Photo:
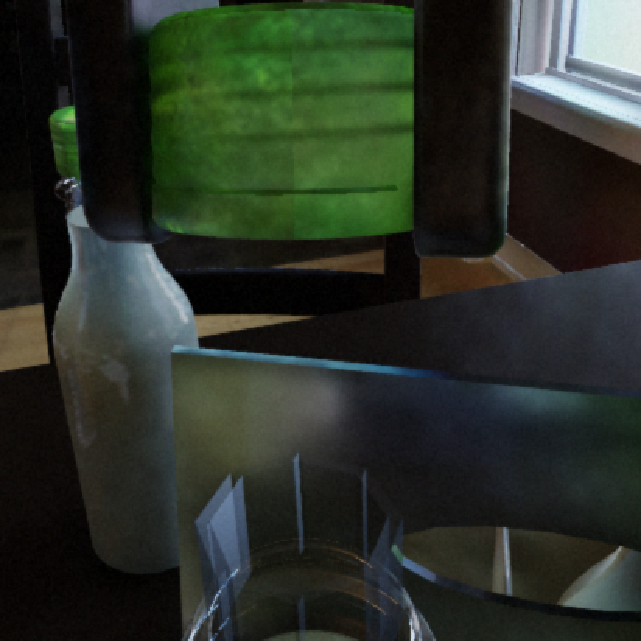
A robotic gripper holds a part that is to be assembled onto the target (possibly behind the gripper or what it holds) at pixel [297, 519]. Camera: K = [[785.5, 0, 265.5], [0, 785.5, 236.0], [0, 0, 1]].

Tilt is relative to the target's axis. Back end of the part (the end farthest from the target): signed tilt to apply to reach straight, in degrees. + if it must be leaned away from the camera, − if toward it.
-15°
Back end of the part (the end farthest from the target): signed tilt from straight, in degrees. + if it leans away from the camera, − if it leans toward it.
15°
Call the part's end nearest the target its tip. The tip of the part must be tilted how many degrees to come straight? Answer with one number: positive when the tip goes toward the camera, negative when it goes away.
-15°
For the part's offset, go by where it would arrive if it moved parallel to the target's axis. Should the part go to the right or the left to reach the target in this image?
The left
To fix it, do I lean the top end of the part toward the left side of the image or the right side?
Left side
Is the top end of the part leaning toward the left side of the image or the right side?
Right side
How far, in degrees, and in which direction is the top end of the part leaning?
3° to the right
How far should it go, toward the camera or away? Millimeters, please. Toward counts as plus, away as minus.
+6 mm
